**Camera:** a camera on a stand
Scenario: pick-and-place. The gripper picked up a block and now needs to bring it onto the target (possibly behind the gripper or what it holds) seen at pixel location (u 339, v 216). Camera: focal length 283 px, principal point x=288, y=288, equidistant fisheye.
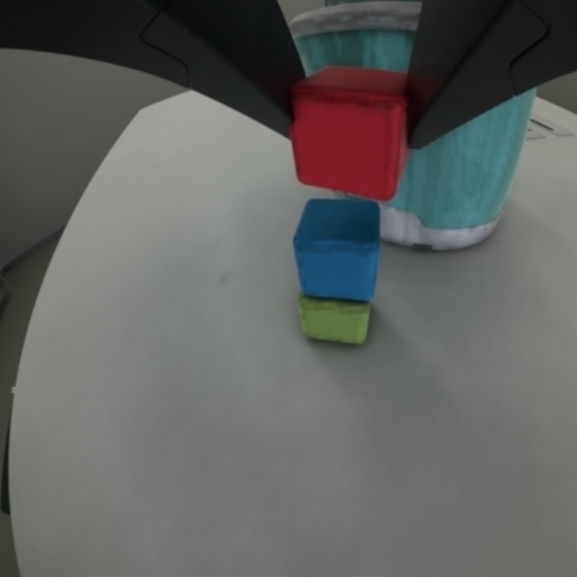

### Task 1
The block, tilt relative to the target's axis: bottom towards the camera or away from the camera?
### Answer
away

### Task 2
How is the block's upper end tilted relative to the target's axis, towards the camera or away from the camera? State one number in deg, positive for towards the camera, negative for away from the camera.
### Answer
7

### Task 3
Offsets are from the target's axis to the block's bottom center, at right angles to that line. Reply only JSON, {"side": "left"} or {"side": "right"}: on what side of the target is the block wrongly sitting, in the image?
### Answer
{"side": "right"}

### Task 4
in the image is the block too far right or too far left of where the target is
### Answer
too far right

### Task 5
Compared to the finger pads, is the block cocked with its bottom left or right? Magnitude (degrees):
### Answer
0°

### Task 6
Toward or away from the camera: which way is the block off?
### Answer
Toward the camera

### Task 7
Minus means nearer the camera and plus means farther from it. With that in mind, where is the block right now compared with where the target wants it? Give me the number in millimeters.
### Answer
-3.6 mm

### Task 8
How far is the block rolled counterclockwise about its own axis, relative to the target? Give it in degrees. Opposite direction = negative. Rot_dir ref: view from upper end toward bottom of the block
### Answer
-14

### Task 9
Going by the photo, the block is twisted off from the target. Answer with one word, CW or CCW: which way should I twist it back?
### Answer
CCW

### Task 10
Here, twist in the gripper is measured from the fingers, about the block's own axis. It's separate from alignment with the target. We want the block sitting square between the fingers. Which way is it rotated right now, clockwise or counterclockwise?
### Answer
Right now it's rotated clockwise, by 13°.

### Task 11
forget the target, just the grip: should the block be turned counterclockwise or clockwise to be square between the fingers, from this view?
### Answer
counterclockwise

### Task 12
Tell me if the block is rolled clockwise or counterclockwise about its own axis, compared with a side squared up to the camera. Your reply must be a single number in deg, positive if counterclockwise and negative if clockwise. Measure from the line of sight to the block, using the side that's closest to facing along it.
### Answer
-16

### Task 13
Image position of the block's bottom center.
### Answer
x=357, y=169

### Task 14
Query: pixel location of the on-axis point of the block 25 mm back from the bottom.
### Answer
x=355, y=80

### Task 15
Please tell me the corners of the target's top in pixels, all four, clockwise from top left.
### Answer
x=307, y=196, x=378, y=198, x=378, y=243, x=291, y=238

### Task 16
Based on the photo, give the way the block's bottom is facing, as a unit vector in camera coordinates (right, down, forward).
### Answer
[0.14, 0.56, 0.81]

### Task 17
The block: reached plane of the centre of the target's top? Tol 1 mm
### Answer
no

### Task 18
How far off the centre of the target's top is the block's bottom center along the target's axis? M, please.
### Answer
0.0180 m

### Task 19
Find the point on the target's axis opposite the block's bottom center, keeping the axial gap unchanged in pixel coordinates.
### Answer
x=336, y=164

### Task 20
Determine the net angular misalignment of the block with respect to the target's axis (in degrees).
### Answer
7°
